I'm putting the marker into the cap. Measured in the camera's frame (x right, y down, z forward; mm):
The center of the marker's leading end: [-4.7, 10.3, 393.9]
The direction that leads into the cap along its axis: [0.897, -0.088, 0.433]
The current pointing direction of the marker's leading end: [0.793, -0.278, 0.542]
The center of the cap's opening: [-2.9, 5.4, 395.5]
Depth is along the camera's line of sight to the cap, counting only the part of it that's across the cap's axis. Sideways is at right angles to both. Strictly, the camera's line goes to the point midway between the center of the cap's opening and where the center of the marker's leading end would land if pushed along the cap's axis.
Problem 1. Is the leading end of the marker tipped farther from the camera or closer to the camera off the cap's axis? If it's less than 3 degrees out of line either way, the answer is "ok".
farther
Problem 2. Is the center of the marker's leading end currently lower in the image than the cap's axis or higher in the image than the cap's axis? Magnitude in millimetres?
lower, 4.7 mm
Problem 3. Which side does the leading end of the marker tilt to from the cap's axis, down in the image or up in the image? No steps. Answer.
up
